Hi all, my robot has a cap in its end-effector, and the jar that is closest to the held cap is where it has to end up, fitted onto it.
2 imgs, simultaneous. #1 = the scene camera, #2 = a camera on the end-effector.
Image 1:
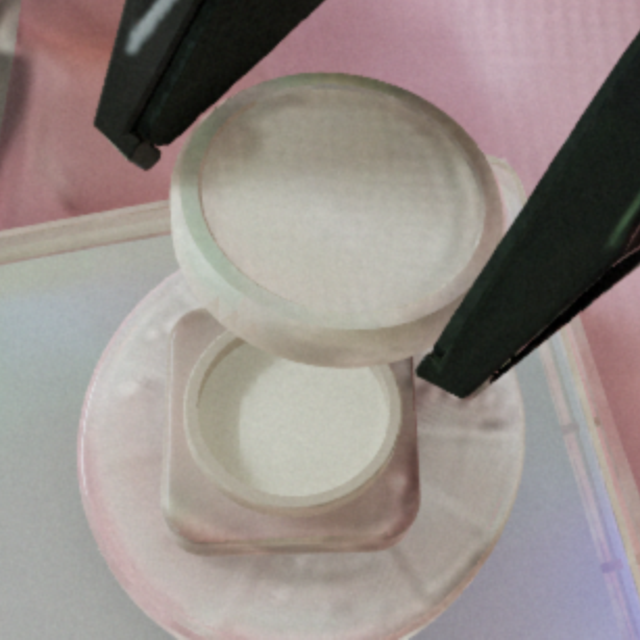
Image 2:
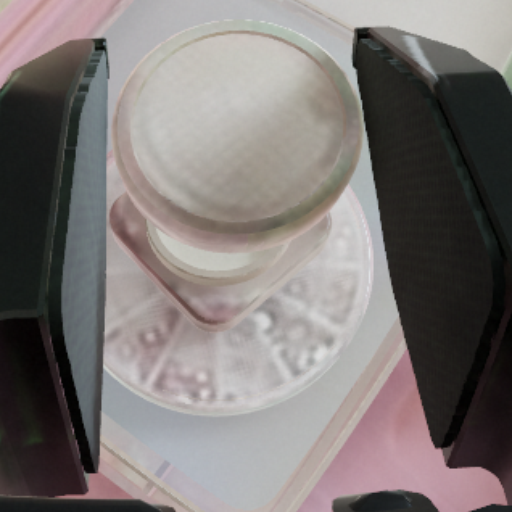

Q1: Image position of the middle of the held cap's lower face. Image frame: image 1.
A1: [336, 228]
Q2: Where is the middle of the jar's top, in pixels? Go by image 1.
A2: [293, 406]
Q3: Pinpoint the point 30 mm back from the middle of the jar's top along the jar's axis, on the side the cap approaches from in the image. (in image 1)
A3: [299, 303]
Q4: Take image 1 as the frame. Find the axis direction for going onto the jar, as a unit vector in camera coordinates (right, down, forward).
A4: [-0.17, 0.49, 0.85]
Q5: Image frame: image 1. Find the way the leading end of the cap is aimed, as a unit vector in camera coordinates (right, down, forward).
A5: [-0.22, 0.55, 0.80]
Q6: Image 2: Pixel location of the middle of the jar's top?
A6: [221, 208]
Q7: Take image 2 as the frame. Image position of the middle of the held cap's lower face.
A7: [236, 142]
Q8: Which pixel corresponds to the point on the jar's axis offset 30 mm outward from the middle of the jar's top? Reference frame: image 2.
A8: [227, 124]
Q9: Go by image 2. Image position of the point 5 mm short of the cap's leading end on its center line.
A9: [239, 126]
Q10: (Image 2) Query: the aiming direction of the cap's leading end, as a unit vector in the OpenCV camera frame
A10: [-0.02, 0.48, 0.88]
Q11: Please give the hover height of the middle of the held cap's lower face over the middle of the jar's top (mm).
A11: 36.2 mm
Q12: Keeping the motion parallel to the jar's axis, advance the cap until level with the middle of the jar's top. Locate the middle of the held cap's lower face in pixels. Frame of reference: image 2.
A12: [226, 241]
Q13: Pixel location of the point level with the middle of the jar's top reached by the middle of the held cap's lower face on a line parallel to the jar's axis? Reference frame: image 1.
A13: [321, 365]
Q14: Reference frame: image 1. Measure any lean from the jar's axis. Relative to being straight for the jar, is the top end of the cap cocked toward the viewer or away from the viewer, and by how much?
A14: Away from the viewer, 4°
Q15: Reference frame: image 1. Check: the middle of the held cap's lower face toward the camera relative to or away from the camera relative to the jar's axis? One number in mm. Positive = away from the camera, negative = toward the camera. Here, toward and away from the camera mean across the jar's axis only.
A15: 5.4
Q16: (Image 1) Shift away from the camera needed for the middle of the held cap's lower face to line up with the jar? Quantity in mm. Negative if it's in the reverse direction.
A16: -5.4
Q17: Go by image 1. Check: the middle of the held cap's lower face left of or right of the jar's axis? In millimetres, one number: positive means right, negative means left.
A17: 2.9
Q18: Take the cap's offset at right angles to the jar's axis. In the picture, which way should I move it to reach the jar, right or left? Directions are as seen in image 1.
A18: left
